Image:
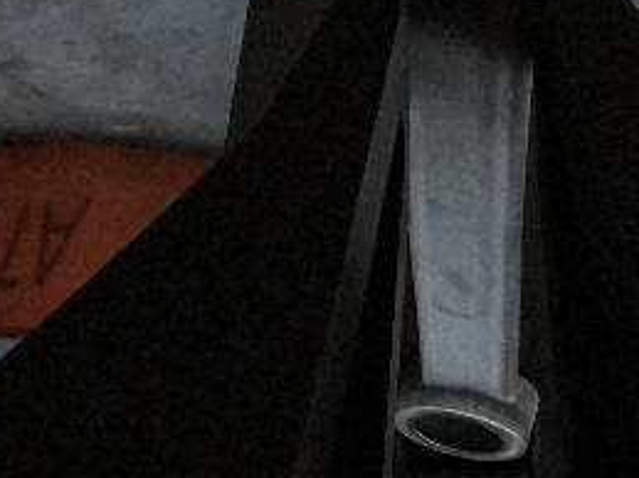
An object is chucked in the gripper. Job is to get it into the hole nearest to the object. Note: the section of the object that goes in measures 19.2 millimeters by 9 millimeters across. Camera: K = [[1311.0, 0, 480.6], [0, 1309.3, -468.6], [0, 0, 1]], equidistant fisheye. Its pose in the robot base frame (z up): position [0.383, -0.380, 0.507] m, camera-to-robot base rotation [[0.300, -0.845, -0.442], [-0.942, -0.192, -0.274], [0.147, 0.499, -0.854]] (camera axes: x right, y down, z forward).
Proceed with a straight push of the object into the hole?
No. Twist the object 13 deg counterclockwise, as seen from its back end. Then slide it straight in.

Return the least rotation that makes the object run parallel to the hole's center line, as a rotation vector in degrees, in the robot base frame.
[0, 0, 0]

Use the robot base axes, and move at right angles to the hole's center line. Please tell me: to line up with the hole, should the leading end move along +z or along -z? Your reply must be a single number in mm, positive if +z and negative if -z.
-0.1

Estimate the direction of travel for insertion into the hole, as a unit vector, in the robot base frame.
[-0.95, -0.30, 0.00]

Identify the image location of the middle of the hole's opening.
[467, 438]

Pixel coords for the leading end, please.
[465, 432]

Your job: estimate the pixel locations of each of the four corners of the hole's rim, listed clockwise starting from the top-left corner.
[397, 405], [538, 407], [540, 471], [394, 469]

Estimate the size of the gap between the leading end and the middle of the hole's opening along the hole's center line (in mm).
3.5 mm

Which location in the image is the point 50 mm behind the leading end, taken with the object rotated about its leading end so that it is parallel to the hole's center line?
[464, 289]

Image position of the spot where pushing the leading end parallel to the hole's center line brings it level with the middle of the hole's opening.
[465, 439]

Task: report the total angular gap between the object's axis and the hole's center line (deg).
0 deg

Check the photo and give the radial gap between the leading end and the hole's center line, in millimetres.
0.3 mm
